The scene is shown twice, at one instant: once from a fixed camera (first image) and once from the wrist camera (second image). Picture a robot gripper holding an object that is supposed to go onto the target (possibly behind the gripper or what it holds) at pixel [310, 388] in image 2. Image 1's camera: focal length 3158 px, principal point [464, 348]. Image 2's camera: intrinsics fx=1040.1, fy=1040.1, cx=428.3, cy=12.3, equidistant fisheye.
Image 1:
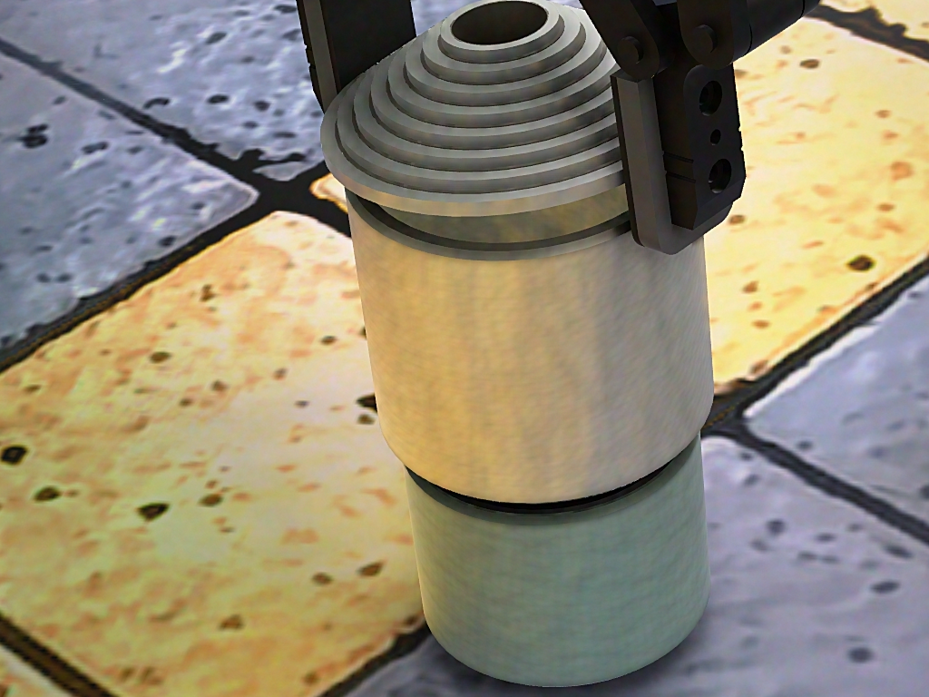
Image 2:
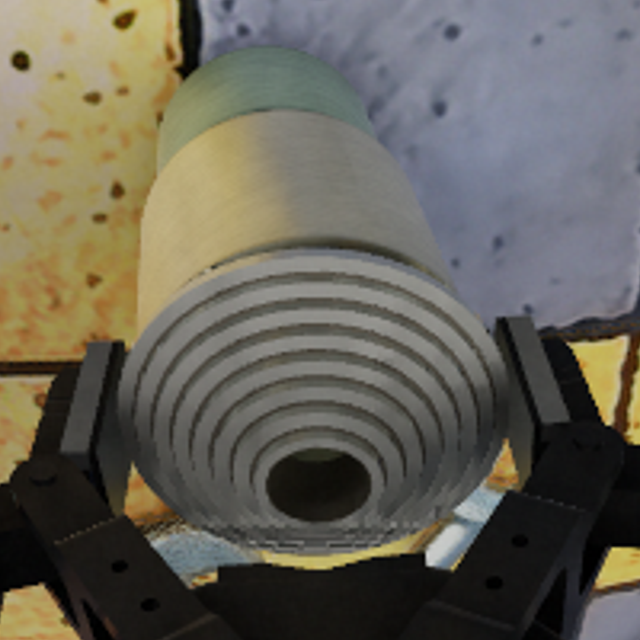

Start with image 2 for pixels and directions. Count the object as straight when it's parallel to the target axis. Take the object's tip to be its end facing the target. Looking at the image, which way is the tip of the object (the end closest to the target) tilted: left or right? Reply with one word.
right
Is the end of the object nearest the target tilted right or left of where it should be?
right
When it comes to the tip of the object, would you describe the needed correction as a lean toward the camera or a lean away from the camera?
Toward
